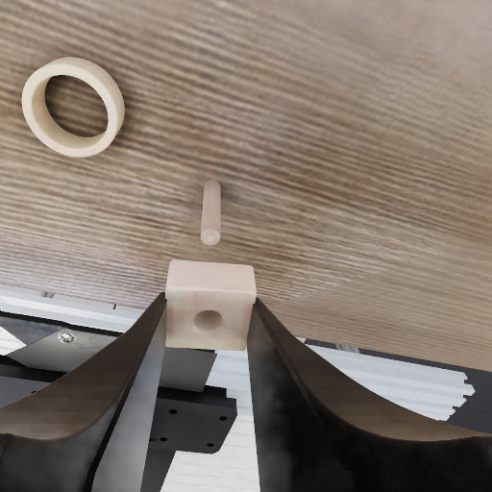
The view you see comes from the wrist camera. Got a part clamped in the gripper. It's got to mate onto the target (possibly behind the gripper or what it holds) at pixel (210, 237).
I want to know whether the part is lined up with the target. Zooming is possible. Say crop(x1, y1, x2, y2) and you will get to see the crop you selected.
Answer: crop(130, 180, 280, 330)
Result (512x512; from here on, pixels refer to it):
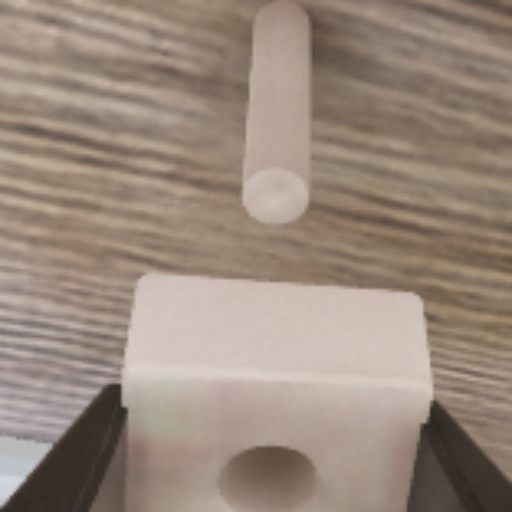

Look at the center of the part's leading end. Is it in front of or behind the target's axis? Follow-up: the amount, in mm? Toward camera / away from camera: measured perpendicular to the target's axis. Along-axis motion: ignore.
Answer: behind, 3.8 mm

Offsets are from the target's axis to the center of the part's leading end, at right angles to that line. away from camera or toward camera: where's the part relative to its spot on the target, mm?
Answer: away from camera, 3.8 mm
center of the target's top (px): (275, 198)
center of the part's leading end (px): (271, 385)
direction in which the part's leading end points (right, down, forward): [-0.06, -0.56, 0.83]
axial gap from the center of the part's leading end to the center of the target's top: 31.8 mm
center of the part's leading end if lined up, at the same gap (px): (269, 359)
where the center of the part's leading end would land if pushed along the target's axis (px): (277, 222)
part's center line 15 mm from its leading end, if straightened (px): (268, 484)
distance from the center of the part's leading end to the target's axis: 3.8 mm
